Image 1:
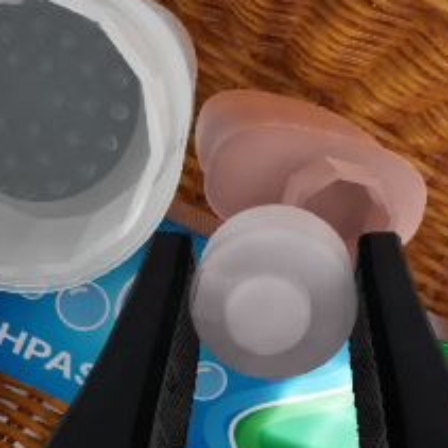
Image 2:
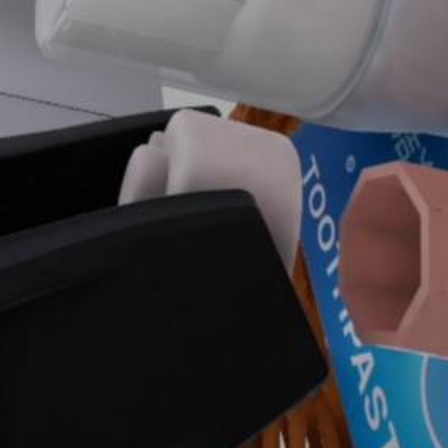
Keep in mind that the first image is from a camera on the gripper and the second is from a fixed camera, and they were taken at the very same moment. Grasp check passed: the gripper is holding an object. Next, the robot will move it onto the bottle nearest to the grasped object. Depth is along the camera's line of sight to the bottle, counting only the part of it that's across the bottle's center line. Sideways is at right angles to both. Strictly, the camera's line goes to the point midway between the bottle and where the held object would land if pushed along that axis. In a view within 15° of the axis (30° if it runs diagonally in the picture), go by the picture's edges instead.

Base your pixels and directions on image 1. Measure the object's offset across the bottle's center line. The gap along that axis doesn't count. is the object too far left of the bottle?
yes

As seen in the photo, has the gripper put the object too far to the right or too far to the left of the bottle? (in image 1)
It has put it too far to the left.

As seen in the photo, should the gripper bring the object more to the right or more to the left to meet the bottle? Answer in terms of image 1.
It should bring it more to the right.

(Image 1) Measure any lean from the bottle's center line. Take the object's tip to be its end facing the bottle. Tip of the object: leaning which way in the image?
Right

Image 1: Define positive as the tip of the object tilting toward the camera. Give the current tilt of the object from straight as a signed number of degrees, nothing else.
-4
